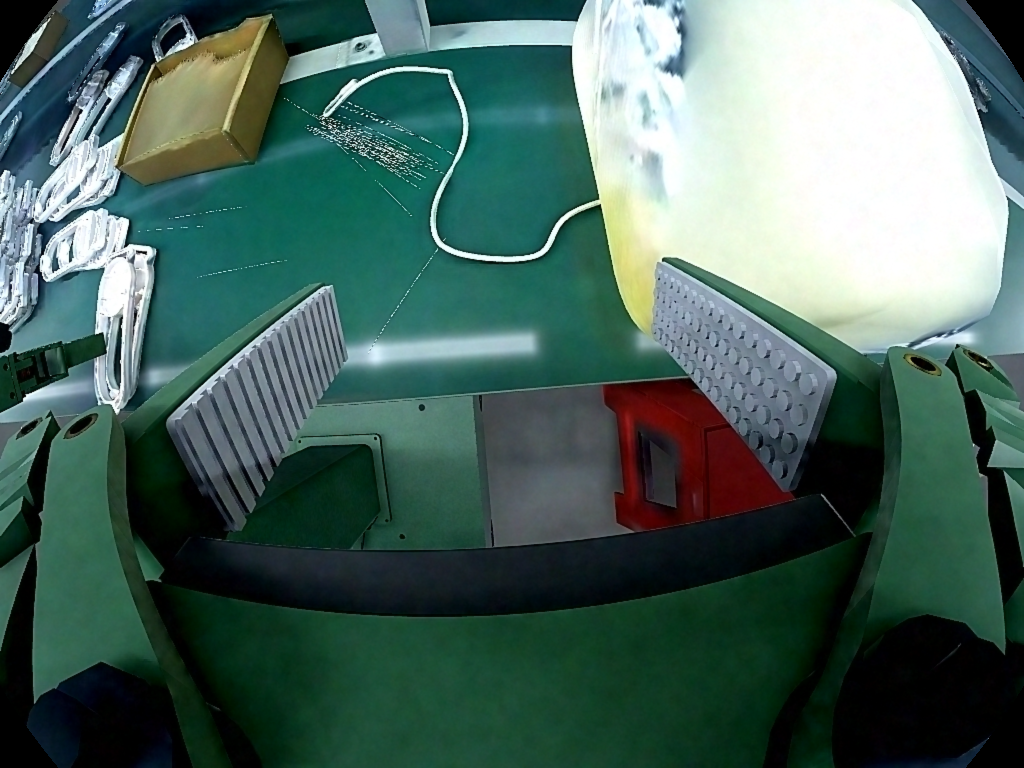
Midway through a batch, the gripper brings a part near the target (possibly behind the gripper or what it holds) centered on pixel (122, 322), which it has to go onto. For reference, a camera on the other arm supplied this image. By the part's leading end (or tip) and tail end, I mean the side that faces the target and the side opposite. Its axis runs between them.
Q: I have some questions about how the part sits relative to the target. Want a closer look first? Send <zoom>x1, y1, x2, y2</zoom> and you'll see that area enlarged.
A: <zoom>0, 210, 320, 530</zoom>
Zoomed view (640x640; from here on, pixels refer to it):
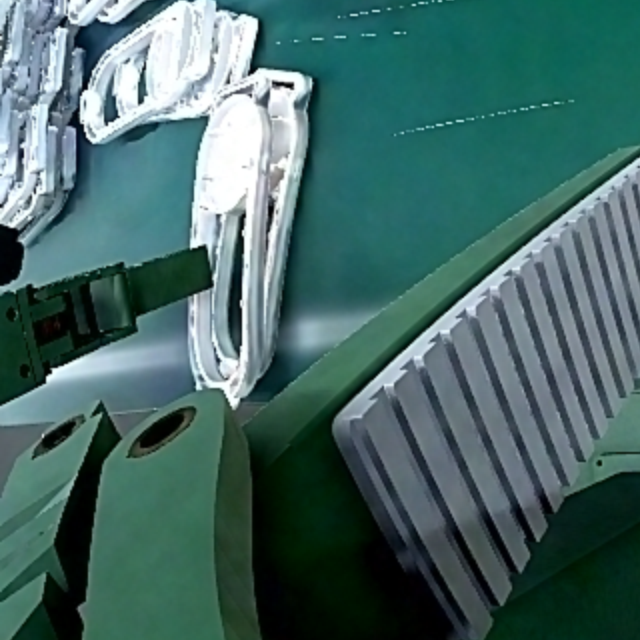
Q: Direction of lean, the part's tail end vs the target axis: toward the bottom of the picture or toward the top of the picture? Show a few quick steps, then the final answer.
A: Leading end at (237, 245)
10 mm back along its center line: (223, 243)
If it were straight, that would be at (223, 245)
The difference has a component of 1.2 px toward the top of the picture
At about 1.93 px/mm, that's 1.2 / 1.93 = 0.6 mm
Its tail end leans asin(0.6 / 10) = 3° that way, so its leading end points toward the bottom of the picture
=> Up
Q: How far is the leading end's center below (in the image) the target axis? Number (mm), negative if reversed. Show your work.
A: Leading end at (237, 245), target at (245, 225)
Gap along the axis ≈ 5.4 mm
Pushed straight on, it lands at (244, 246)
Its miss has a component of 21.2 px toward the bottom of the picture
Scale that way ≈ 1.88 px/mm
Offset = 21.2 / 1.88 = 11.3 mm
=> 11.3
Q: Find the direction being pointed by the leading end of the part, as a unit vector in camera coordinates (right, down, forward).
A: [-0.02, 0.01, 1.00]
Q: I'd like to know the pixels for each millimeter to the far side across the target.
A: 1.0
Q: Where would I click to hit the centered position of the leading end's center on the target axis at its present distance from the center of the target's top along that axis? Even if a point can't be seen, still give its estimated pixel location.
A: (238, 224)
